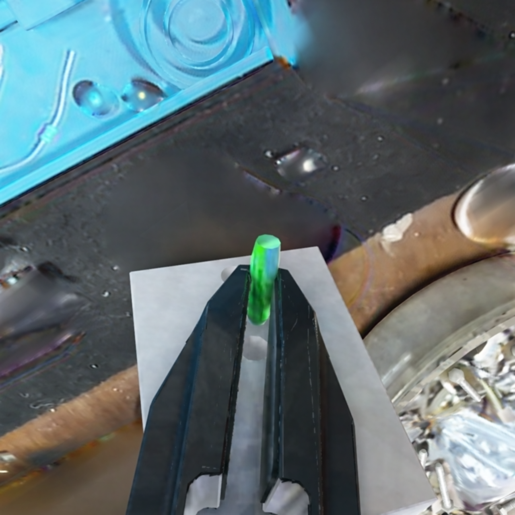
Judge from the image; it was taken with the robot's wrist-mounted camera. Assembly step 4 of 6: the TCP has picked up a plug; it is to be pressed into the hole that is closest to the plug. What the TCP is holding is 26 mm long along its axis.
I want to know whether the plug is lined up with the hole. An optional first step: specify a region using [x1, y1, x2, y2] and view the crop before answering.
[160, 220, 390, 450]
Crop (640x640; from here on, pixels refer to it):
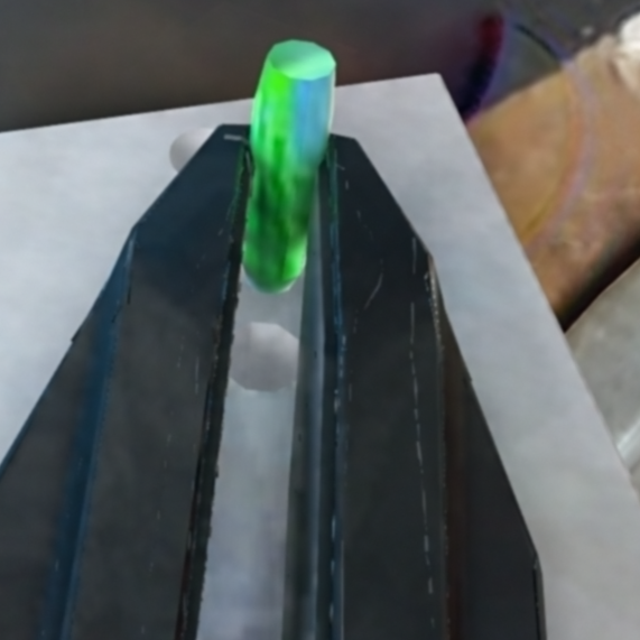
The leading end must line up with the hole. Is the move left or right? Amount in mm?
right, 0.5 mm
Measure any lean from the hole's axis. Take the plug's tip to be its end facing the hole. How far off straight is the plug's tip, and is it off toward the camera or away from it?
10°, toward the camera
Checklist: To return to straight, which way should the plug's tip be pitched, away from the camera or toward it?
The tip should be pitched 10° away from the camera.
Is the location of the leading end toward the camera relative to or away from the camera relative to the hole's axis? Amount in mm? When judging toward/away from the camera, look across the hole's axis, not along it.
toward, 4.9 mm
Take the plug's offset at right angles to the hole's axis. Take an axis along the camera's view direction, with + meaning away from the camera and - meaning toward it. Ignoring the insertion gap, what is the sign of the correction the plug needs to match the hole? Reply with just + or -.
+
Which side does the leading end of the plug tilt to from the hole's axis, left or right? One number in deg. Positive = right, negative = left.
-2
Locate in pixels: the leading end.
(269, 276)
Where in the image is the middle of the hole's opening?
(262, 356)
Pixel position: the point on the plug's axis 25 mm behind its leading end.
(304, 73)
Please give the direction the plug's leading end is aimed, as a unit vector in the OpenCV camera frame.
[-0.12, 0.79, 0.60]
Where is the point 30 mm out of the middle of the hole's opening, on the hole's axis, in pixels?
(285, 194)
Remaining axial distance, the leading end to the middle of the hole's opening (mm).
23.0 mm
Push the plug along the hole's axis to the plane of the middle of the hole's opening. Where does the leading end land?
(253, 393)
